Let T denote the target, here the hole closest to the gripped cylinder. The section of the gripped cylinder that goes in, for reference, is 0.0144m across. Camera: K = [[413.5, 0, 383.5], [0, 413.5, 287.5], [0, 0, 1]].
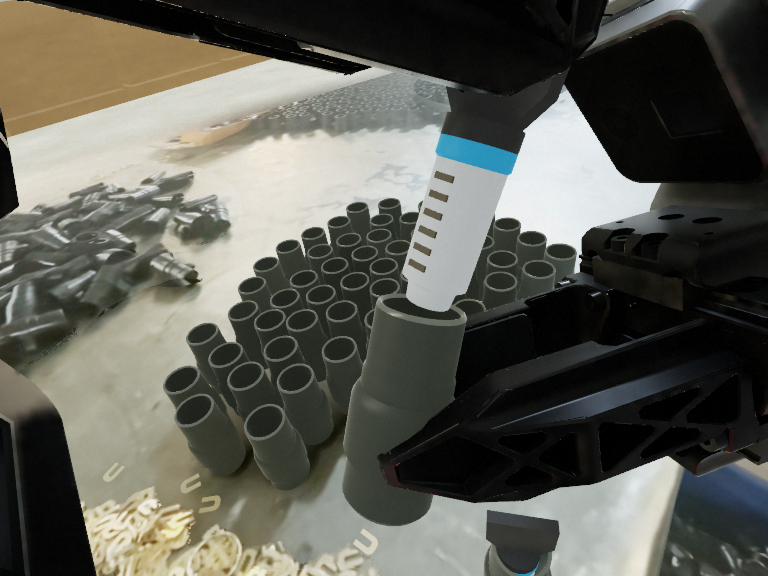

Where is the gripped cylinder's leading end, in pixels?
x=427, y=301
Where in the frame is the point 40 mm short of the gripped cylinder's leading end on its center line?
x=489, y=112
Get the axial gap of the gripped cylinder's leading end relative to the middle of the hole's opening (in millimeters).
2.0 mm
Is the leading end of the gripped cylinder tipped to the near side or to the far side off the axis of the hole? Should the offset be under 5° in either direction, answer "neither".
far side
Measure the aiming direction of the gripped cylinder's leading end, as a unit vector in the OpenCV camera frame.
[-0.26, 0.91, 0.33]
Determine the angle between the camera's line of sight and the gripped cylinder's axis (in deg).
71°
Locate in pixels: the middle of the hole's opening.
x=421, y=306
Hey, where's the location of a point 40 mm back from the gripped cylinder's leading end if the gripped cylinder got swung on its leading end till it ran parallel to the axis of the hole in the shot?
x=463, y=110
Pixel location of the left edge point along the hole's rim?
x=382, y=298
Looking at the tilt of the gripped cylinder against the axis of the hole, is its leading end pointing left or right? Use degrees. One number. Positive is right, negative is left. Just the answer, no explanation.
-7
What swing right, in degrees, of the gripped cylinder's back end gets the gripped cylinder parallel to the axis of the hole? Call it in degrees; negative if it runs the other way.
-7
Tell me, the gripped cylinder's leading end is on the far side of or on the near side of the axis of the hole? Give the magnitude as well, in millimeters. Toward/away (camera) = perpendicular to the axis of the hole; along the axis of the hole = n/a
near side, 2.4 mm
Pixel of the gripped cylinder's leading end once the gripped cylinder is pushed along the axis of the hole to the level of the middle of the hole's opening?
x=426, y=309
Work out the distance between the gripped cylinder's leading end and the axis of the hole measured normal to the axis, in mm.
2.7 mm
